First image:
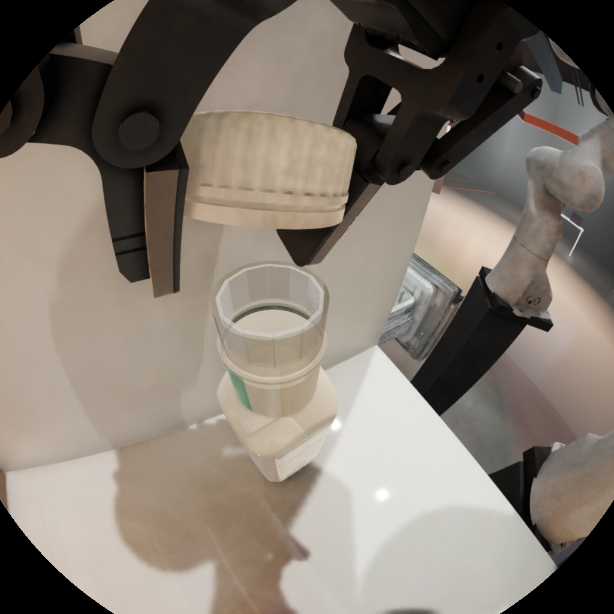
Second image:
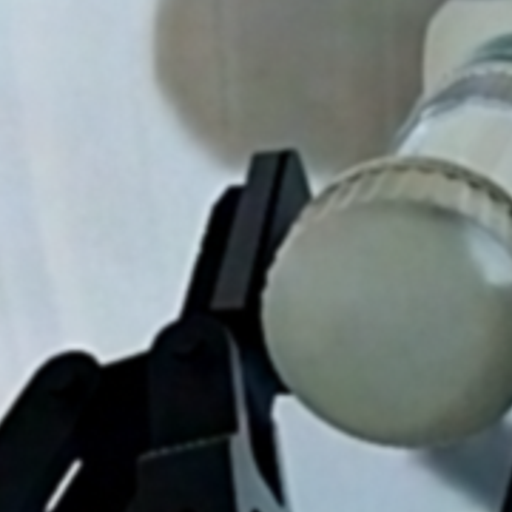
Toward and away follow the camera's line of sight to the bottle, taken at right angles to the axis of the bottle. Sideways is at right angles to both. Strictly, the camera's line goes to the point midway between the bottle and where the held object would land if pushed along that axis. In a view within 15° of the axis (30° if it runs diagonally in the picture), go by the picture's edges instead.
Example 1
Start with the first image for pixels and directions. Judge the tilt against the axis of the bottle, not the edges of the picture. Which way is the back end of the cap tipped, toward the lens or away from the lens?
Away from the lens
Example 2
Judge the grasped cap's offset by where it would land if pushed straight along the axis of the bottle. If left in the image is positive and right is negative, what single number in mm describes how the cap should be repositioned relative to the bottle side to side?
-2.5 mm
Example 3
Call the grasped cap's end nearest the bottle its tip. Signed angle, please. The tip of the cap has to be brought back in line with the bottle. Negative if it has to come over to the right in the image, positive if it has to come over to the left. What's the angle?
-7°
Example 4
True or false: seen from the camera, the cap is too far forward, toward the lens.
True
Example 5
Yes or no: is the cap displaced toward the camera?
Yes
